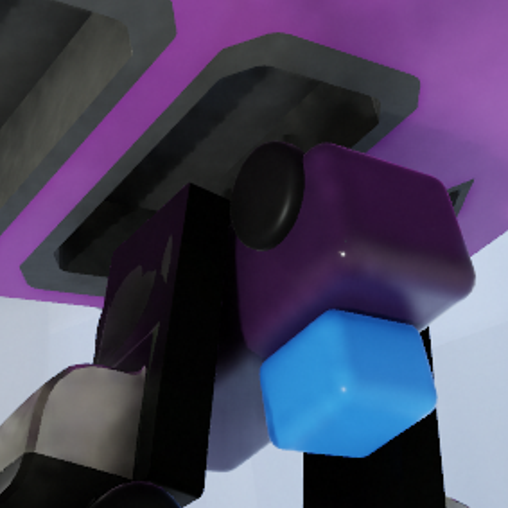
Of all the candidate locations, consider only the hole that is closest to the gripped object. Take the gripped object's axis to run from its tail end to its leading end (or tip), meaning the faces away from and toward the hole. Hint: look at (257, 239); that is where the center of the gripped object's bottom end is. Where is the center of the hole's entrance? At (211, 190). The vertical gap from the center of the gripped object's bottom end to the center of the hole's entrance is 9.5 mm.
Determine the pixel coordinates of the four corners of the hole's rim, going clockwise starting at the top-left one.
(240, 56), (400, 105), (190, 288), (38, 268)

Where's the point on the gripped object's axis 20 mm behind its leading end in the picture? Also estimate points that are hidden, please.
(279, 370)

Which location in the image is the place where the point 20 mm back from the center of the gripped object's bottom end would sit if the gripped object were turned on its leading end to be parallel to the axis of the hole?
(282, 373)

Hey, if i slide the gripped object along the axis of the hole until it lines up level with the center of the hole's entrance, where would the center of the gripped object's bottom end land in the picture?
(247, 184)

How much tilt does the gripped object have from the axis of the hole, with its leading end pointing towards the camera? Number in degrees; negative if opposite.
-4

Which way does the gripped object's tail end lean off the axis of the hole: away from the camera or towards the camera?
Towards

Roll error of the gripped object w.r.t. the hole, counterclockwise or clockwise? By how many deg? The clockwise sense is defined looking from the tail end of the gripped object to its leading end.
1° clockwise

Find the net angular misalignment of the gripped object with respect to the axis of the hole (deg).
4
